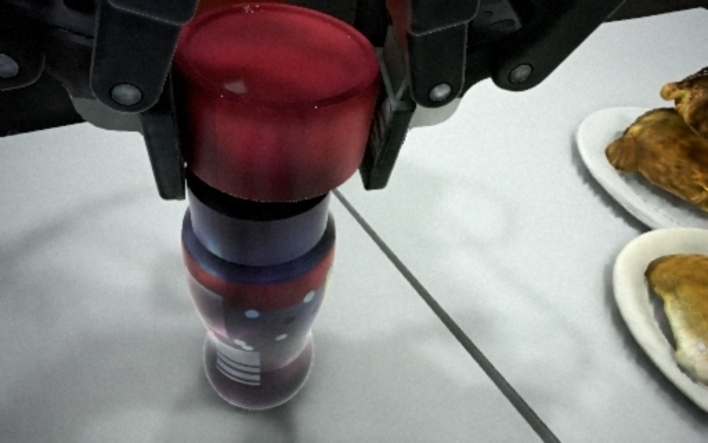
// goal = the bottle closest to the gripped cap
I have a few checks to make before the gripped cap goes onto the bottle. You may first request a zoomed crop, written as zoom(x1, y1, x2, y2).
zoom(120, 0, 410, 290)
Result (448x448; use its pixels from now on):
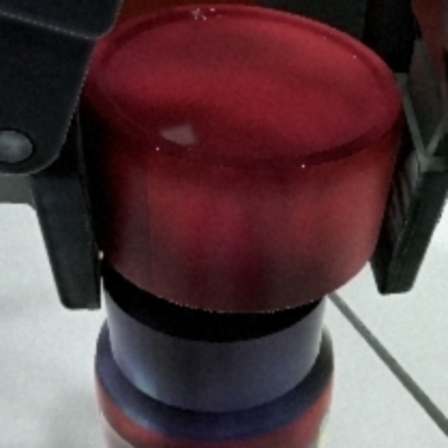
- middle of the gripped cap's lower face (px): (240, 214)
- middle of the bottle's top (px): (219, 262)
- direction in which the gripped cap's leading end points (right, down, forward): [-0.17, 0.67, 0.72]
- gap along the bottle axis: 8.5 mm
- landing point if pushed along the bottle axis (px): (238, 250)
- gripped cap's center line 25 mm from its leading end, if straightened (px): (244, 84)
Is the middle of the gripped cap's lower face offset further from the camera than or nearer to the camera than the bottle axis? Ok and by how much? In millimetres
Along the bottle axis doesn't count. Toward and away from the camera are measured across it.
further, 3.9 mm
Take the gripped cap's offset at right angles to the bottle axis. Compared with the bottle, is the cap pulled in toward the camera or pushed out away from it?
Pushed out
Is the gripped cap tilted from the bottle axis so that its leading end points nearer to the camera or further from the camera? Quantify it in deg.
further, 3°
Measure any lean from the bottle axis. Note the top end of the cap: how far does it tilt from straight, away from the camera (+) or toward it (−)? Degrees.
-3°
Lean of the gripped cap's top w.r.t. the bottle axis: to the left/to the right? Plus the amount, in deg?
right, 1°
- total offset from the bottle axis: 5.2 mm
